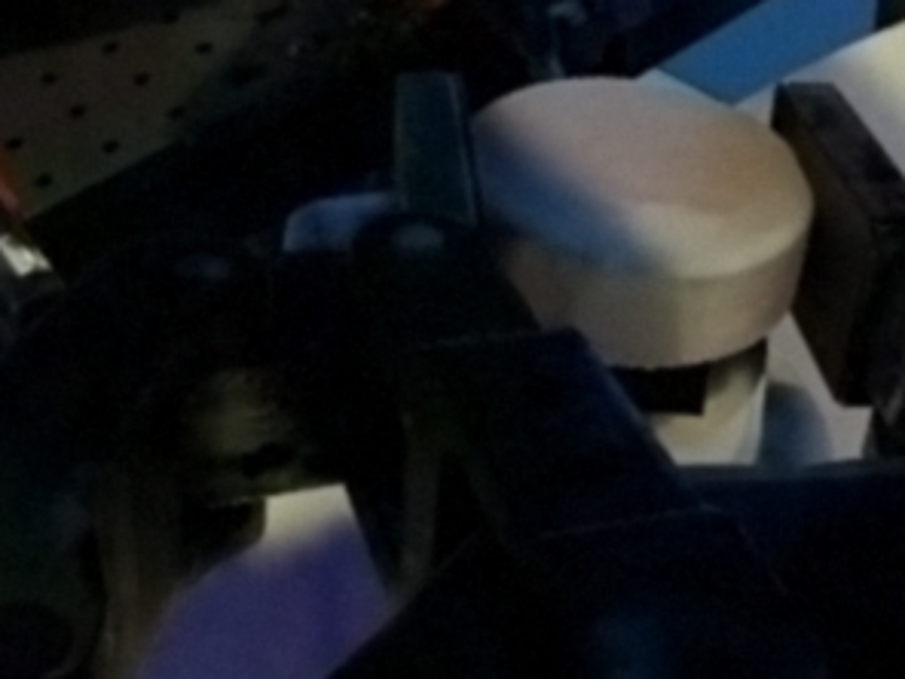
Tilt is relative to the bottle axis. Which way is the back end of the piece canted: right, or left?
It's canted right.
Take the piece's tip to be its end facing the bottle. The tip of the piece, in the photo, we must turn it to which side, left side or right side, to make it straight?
right
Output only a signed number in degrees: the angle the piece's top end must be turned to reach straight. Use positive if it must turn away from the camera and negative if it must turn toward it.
-9
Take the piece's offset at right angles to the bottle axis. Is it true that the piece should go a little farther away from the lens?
Yes
